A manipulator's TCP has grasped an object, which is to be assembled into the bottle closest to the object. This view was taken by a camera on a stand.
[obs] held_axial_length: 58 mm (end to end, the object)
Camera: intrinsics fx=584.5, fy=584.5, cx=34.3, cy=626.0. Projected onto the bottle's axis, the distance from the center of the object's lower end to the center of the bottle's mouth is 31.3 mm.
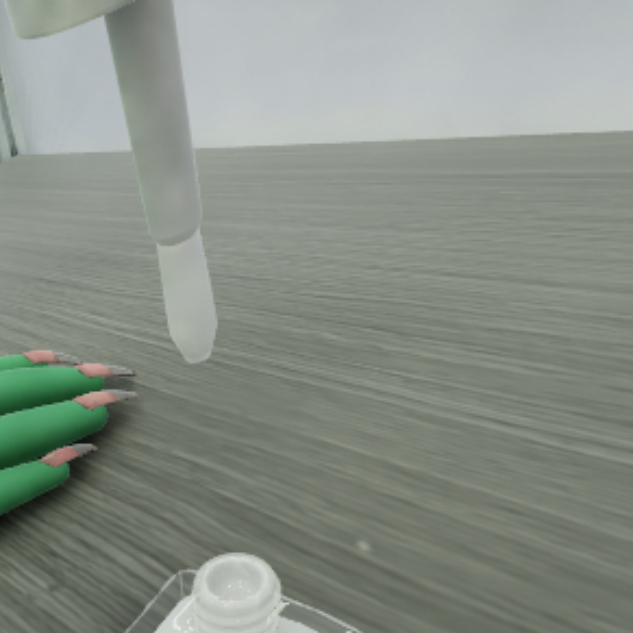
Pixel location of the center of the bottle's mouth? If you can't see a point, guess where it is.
(234, 577)

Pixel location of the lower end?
(198, 356)

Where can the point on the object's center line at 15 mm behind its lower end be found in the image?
(168, 185)

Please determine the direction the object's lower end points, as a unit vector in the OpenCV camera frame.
[0.37, 0.53, 0.76]

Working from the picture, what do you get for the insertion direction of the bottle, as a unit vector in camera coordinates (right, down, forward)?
[0.25, 0.64, 0.72]

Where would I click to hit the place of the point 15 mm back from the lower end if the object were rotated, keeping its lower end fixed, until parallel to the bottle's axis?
(188, 170)

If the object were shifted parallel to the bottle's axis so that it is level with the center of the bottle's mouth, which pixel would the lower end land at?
(210, 581)

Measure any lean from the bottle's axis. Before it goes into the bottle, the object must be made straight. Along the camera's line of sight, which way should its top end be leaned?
Away from the camera

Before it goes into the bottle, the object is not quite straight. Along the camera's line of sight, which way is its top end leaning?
Toward the camera

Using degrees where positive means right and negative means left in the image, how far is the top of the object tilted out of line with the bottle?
-6°

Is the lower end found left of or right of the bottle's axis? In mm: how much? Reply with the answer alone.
3.1 mm left

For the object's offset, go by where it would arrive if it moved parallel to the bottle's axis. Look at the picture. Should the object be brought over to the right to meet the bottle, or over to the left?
right
